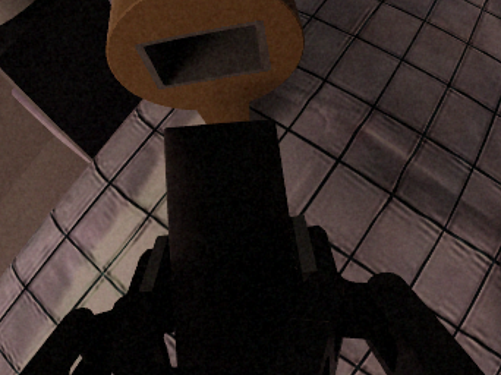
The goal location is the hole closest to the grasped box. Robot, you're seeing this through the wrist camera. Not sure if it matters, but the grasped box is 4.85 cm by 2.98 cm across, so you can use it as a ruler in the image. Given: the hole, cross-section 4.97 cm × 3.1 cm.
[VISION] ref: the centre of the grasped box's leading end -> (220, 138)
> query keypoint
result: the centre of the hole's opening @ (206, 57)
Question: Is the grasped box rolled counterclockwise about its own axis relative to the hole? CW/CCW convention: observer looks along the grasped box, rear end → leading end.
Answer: no

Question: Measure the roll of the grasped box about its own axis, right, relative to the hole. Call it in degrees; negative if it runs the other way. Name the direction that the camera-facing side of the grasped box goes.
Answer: 9

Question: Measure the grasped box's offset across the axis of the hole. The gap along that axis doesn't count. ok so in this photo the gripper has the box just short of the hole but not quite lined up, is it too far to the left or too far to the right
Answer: too far to the right

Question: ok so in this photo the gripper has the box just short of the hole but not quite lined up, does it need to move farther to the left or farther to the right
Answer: farther to the left

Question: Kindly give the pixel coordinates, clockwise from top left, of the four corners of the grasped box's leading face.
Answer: (163, 126), (276, 117), (269, 148), (171, 156)

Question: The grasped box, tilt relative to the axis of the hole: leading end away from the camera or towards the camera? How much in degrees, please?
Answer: 0°

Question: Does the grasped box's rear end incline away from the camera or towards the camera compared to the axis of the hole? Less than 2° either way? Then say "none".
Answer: none

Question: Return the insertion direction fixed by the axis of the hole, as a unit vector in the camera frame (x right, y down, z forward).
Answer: [-0.06, -0.90, 0.44]

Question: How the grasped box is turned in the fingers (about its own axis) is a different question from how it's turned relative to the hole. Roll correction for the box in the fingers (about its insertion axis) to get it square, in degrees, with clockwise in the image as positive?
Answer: -10°

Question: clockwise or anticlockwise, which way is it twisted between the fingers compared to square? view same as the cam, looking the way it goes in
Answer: clockwise

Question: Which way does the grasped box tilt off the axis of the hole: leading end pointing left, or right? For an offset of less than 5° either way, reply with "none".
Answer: none

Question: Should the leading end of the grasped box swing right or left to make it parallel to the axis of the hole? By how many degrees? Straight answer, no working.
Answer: right, 1°

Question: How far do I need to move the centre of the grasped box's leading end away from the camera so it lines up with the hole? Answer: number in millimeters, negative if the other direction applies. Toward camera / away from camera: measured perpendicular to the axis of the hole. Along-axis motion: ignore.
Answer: -21.0

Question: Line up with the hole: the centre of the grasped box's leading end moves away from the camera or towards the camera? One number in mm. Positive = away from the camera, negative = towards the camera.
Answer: -21.0

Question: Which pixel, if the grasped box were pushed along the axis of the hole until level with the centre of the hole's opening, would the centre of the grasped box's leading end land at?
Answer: (215, 84)

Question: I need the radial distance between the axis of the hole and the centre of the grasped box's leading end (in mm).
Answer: 21.3 mm
